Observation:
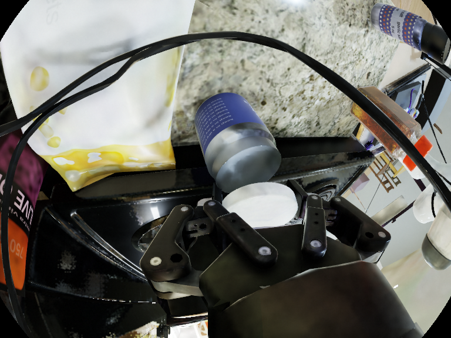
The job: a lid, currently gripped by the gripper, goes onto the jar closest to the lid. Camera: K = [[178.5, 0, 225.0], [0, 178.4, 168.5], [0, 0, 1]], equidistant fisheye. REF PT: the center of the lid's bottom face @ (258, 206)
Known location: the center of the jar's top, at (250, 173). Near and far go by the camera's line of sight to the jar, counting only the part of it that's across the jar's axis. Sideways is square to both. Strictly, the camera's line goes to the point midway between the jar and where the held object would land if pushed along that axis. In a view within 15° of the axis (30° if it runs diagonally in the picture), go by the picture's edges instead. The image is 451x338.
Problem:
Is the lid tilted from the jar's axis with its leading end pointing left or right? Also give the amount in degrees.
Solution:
12° right
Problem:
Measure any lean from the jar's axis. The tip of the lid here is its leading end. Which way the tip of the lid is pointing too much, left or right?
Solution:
It points too much to the right.
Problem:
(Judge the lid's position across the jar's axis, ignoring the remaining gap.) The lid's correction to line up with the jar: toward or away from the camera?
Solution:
Toward
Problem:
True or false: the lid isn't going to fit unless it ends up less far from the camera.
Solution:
True
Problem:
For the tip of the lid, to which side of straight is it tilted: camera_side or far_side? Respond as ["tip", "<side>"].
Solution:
["tip", "far_side"]
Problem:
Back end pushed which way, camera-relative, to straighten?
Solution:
Away from the camera.
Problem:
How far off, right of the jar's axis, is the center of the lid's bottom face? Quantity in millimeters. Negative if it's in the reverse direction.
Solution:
-5.9
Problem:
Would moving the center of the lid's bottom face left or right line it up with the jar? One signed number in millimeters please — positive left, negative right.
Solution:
-5.9
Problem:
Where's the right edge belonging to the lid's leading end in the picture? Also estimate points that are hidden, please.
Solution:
(295, 195)
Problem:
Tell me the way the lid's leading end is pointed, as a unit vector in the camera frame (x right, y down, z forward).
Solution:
[-0.04, -0.71, 0.70]
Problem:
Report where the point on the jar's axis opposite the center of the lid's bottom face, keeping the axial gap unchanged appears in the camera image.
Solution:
(260, 193)
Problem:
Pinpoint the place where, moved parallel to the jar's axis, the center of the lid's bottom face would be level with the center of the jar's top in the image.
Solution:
(249, 187)
